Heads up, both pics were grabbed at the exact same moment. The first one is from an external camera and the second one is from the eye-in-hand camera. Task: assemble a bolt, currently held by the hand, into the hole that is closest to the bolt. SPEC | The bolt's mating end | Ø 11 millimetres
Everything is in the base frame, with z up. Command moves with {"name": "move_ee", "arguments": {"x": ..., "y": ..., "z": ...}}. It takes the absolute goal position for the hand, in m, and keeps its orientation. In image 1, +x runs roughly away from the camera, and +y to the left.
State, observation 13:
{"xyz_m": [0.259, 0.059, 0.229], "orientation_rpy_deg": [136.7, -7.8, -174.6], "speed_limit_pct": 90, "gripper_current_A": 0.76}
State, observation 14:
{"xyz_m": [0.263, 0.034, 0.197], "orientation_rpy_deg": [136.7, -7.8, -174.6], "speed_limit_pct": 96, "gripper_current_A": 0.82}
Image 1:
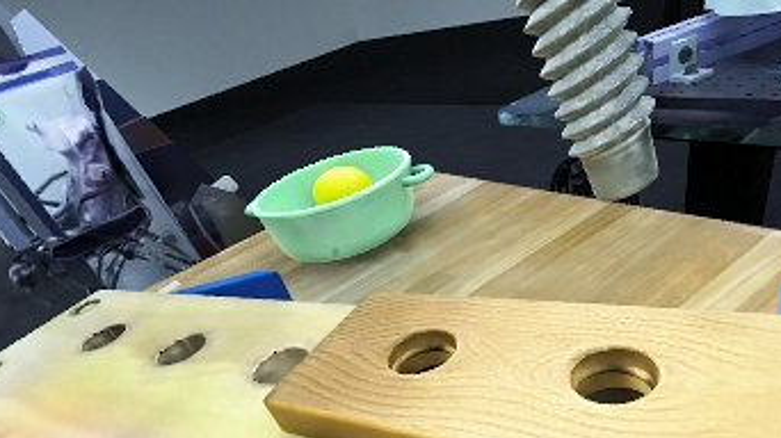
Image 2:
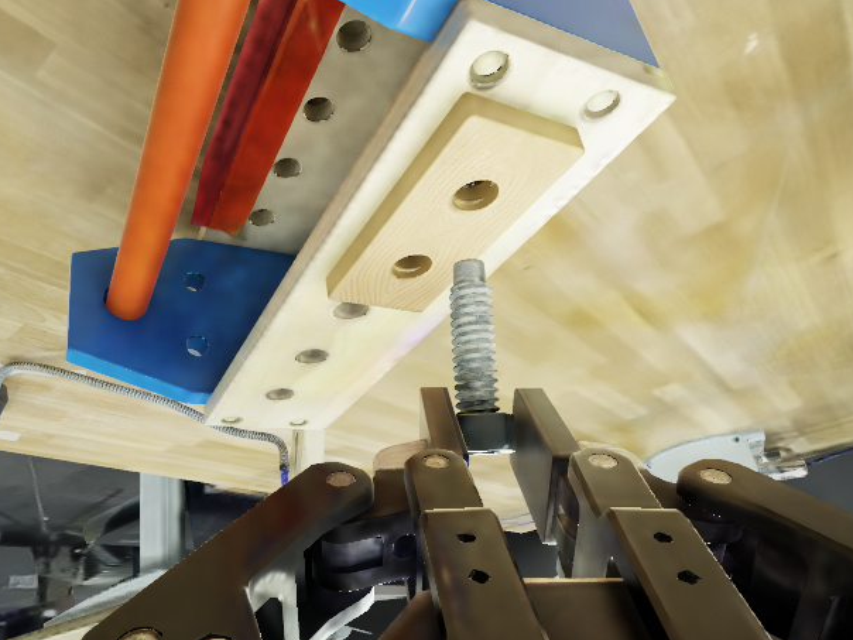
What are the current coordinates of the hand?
[0.263, 0.034, 0.197]
